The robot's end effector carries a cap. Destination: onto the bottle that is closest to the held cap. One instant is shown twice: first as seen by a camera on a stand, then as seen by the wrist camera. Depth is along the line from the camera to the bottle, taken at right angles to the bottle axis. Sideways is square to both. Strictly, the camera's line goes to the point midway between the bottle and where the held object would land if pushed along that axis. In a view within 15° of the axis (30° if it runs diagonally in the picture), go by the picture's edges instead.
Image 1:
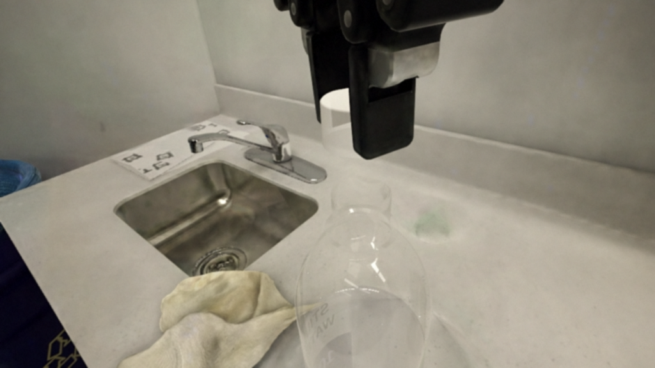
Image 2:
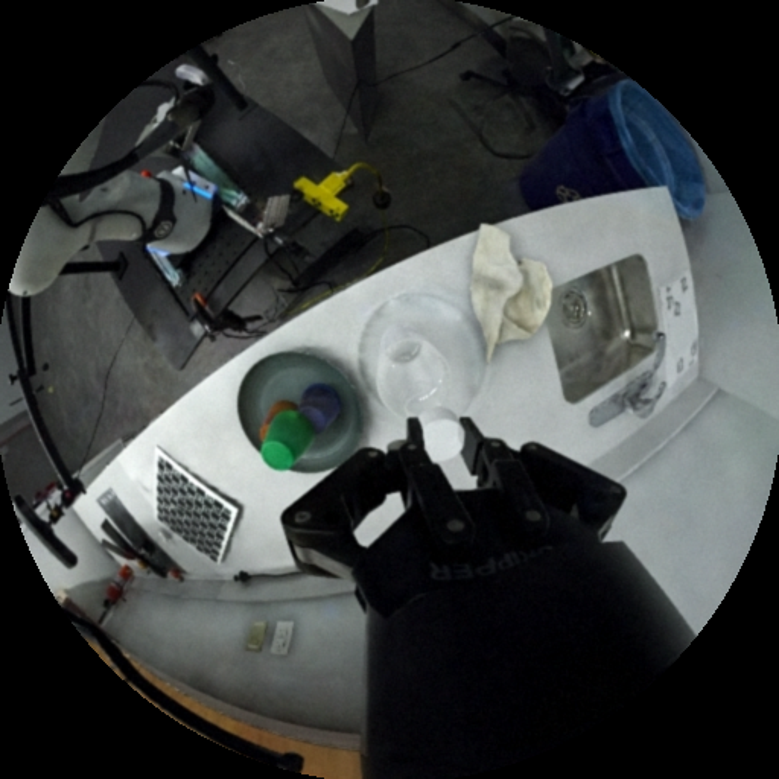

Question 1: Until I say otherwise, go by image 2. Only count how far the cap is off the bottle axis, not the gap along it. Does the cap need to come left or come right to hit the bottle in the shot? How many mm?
Left, 5 mm

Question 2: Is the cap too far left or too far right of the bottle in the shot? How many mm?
Right, 5 mm

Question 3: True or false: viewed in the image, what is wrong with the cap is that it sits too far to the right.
True

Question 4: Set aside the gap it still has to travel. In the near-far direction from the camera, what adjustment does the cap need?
Move it nearer the camera.
